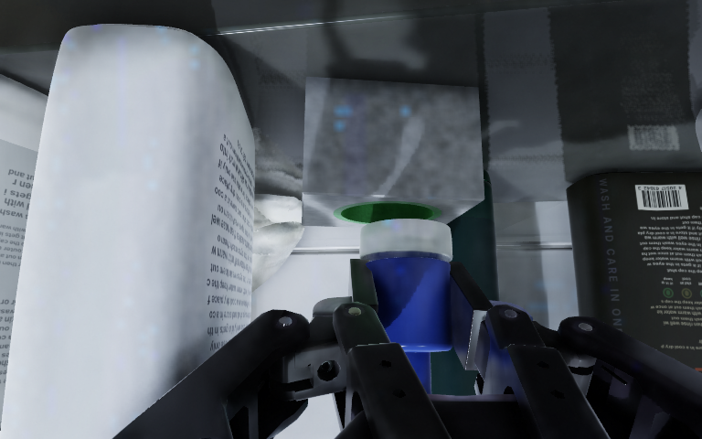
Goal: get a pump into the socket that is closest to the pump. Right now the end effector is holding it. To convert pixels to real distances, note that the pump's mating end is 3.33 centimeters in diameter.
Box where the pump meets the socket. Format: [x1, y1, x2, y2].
[330, 110, 550, 330]
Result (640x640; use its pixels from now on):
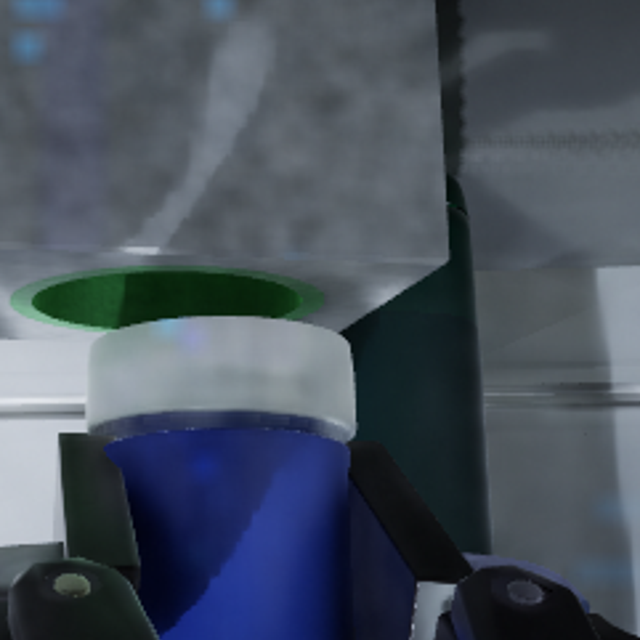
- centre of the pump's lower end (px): (218, 351)
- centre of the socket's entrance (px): (165, 304)
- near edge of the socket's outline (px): (162, 270)
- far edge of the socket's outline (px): (168, 331)
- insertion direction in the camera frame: [0.01, -0.98, 0.21]
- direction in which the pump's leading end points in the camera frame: [0.01, -0.96, 0.28]
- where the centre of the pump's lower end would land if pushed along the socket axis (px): (217, 302)
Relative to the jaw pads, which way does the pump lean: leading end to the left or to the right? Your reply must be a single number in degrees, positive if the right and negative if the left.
0
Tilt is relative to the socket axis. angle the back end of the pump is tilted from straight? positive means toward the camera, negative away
+4°
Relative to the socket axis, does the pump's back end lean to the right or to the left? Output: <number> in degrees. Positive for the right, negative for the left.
0
